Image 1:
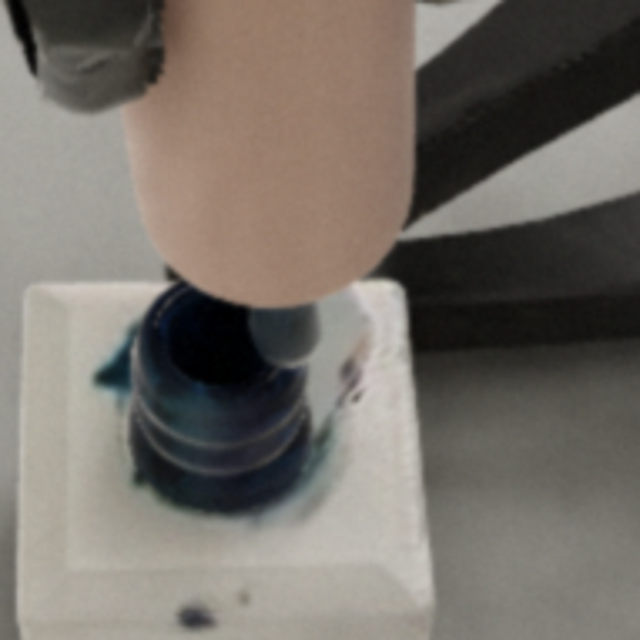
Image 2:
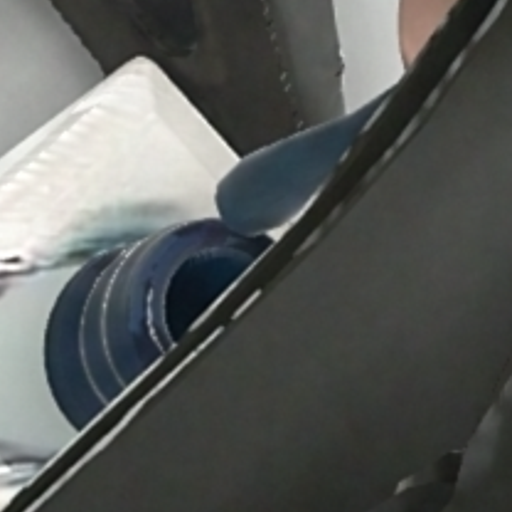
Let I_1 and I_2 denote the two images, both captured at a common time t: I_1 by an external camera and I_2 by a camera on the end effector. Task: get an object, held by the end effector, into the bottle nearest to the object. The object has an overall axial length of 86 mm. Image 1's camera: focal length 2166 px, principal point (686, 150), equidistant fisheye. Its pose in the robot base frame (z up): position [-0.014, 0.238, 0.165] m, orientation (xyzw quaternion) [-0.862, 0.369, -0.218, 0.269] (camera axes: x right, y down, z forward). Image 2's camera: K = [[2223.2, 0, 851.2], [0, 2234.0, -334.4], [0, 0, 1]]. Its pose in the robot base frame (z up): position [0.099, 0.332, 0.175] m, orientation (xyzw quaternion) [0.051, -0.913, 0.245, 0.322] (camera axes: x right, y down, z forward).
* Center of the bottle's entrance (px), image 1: (220, 334)
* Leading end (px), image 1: (288, 342)
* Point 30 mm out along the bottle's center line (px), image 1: (225, 39)
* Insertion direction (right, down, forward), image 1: [-0.18, 0.63, 0.76]
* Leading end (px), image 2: (234, 207)
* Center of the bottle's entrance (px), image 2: (227, 306)
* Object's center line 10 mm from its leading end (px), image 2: (336, 151)
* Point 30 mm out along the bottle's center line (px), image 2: (467, 180)
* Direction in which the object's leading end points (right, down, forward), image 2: [-0.74, 0.45, 0.49]
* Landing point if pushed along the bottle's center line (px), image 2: (212, 220)
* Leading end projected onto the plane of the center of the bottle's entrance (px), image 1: (286, 369)
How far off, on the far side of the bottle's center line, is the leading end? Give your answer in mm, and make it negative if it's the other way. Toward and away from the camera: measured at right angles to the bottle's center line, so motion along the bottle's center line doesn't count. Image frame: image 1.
-2.7
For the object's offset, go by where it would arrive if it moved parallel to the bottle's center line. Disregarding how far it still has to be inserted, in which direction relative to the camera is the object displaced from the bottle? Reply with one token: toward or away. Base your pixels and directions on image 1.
toward
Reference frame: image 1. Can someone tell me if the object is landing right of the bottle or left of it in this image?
It's landing right of it.
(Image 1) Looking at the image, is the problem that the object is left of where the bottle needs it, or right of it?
It's right of it.
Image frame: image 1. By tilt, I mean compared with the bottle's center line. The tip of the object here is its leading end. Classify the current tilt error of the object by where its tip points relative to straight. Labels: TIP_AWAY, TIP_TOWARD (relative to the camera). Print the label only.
TIP_AWAY
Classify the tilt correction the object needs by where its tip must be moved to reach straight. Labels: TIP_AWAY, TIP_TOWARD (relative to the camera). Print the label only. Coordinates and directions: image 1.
TIP_TOWARD
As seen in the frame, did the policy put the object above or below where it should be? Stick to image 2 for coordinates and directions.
Above
